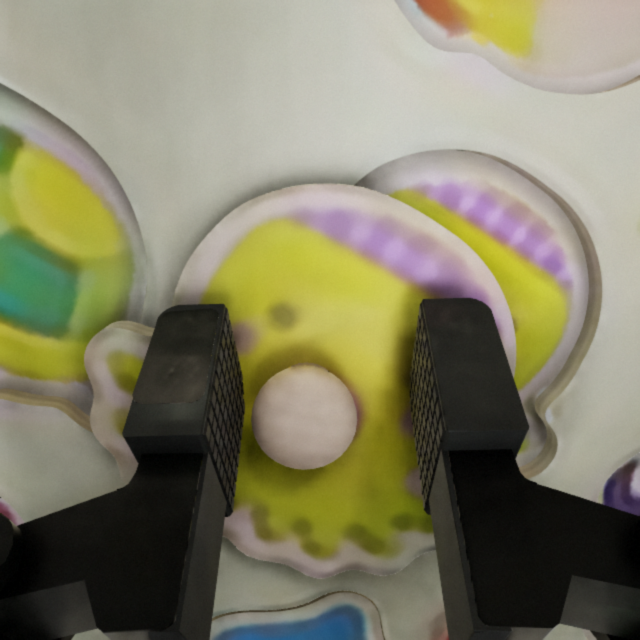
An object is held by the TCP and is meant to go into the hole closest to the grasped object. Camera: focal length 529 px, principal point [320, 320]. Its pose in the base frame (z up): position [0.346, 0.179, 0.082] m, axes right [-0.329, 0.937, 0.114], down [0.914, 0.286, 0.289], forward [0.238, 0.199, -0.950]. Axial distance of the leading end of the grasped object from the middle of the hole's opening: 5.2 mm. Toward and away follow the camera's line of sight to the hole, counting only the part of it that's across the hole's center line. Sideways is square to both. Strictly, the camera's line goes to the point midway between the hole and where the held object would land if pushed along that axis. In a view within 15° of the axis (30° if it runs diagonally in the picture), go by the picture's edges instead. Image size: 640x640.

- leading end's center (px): [306, 401]
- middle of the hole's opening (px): [422, 358]
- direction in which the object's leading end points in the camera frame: [0.01, -0.28, 0.96]
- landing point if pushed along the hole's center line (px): [303, 386]

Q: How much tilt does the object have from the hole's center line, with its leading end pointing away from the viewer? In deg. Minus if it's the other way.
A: 4

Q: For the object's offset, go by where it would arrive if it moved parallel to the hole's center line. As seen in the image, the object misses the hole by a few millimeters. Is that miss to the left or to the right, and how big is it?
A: To the left, 18.3 mm

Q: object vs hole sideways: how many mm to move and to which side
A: 18.3 mm, right

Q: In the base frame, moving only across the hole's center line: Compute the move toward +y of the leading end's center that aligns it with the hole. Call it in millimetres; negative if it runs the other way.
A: 16.2

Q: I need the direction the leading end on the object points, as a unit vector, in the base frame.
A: [-0.03, 0.12, -0.99]

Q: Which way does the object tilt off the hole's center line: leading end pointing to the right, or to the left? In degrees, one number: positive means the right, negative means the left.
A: 6

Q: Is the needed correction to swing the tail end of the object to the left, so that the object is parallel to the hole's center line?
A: no

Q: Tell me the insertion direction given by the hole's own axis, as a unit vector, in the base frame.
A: [0.00, 0.00, -1.00]
